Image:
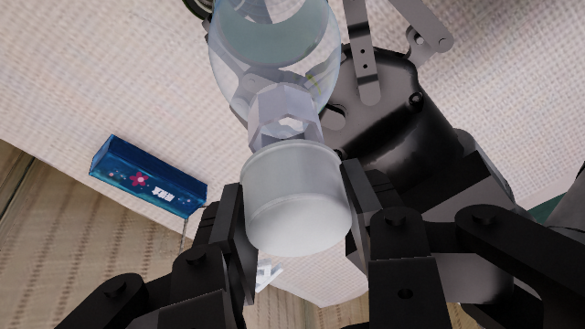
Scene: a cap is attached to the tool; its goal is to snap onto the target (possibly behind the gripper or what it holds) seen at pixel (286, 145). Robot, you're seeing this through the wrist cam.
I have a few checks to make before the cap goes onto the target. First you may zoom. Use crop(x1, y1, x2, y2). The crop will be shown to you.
crop(190, 40, 390, 240)
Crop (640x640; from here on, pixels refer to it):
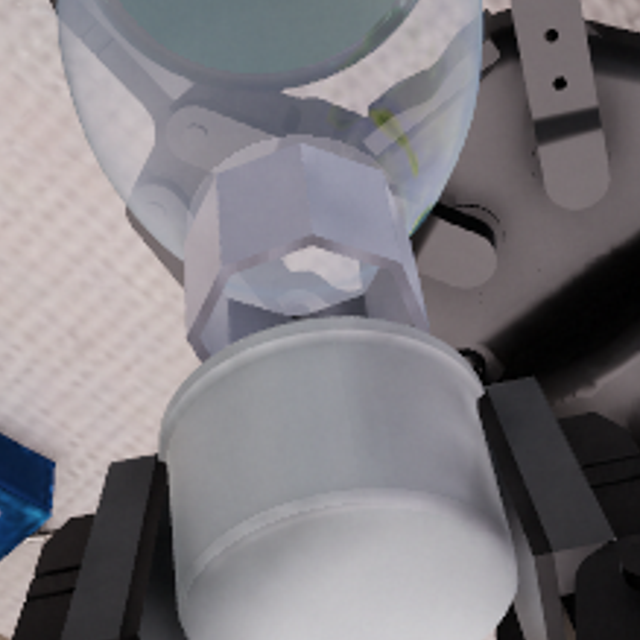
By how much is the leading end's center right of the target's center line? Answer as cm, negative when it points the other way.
0.03
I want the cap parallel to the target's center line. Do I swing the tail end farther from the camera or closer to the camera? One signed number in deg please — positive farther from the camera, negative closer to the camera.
-5
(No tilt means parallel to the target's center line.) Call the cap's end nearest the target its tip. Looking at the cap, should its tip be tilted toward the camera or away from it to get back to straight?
away
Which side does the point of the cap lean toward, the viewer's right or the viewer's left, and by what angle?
The viewer's left, 2°
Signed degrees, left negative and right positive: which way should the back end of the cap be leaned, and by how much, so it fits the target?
-2°
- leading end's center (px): (324, 433)
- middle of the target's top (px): (309, 335)
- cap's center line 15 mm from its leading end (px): (342, 551)
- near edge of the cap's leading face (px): (310, 316)
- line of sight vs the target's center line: 41 degrees
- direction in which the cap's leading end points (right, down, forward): [-0.12, -0.73, 0.67]
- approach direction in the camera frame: [-0.09, -0.68, 0.73]
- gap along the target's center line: 1.52 cm
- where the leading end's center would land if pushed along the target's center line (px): (312, 338)
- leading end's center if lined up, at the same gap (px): (320, 430)
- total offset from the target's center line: 0.06 cm
